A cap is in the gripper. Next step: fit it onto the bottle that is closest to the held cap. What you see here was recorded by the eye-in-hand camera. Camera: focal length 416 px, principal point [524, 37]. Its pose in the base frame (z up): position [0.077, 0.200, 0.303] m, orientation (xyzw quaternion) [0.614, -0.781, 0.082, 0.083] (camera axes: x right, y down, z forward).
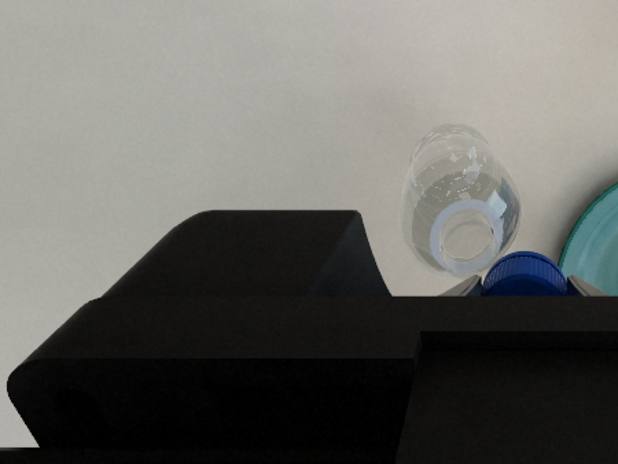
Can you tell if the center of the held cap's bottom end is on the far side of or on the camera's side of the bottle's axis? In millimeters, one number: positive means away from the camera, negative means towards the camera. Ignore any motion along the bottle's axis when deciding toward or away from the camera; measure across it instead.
7.3
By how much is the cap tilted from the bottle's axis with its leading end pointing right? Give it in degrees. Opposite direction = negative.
14.5
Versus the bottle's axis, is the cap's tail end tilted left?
Yes
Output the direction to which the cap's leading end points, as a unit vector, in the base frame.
[-0.05, -0.25, -0.97]
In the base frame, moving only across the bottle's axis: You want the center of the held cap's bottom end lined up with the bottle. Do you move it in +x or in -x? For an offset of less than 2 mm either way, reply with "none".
+x
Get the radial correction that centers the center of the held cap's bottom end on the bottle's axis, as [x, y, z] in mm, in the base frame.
[6.5, 14.8, 0.0]
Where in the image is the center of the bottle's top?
[470, 249]
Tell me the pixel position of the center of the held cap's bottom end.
[525, 294]
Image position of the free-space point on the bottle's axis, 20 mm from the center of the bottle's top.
[475, 276]
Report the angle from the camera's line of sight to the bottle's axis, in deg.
26.0°
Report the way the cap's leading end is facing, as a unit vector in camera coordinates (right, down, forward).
[0.03, 0.01, 1.00]
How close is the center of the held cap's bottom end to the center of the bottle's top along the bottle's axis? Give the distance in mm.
30.4 mm
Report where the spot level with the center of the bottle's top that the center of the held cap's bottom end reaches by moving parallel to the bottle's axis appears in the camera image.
[508, 252]
